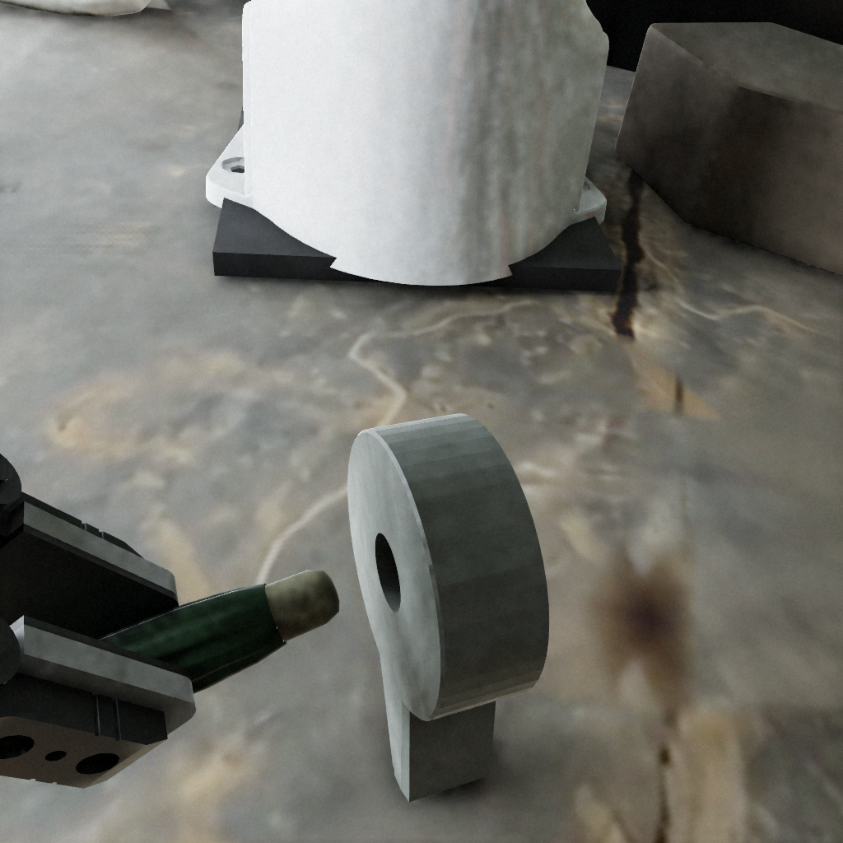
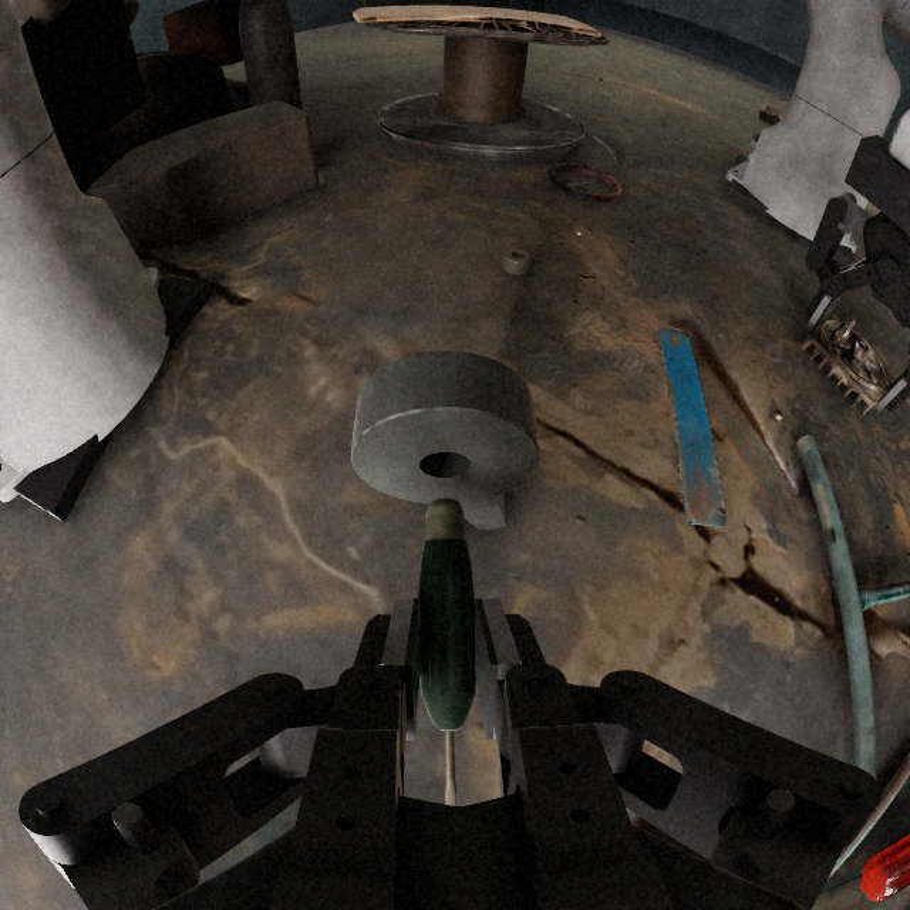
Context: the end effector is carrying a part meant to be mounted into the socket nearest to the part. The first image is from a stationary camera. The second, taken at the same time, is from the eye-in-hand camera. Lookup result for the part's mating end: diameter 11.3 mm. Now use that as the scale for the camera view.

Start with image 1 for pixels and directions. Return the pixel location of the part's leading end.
[336, 589]
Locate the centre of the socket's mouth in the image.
[387, 572]
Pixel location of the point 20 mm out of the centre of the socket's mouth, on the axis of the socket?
[287, 595]
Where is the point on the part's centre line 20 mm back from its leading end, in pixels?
[238, 628]
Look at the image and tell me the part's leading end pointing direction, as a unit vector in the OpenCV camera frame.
[0.93, -0.35, 0.14]
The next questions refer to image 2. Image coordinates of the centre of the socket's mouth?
[445, 465]
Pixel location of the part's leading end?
[444, 499]
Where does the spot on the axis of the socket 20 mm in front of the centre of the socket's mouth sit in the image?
[445, 526]
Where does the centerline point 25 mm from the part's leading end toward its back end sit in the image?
[446, 583]
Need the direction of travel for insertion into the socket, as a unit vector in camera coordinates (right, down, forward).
[-0.02, -0.86, 0.51]
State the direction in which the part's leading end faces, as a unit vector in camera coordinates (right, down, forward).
[-0.02, -0.96, 0.28]
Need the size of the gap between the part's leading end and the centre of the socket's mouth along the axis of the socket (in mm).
10 mm
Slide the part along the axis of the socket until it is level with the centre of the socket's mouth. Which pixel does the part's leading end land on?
[444, 468]
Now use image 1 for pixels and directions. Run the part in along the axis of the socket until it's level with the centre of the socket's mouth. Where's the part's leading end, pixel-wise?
[386, 577]
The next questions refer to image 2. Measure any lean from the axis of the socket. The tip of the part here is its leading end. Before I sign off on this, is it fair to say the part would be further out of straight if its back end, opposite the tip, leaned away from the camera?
Yes
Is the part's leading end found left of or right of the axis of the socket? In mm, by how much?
0 mm
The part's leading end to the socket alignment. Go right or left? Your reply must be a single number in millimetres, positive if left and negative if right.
0
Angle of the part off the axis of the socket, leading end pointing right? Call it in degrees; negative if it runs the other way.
0
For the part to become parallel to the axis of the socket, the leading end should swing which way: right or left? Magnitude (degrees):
0°
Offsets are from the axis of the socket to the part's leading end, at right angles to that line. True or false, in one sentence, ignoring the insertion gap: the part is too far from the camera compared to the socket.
True, it is too far from the camera.
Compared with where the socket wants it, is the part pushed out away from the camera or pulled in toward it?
Pushed out
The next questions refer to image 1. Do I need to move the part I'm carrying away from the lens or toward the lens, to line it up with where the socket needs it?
I need to move it toward the lens.
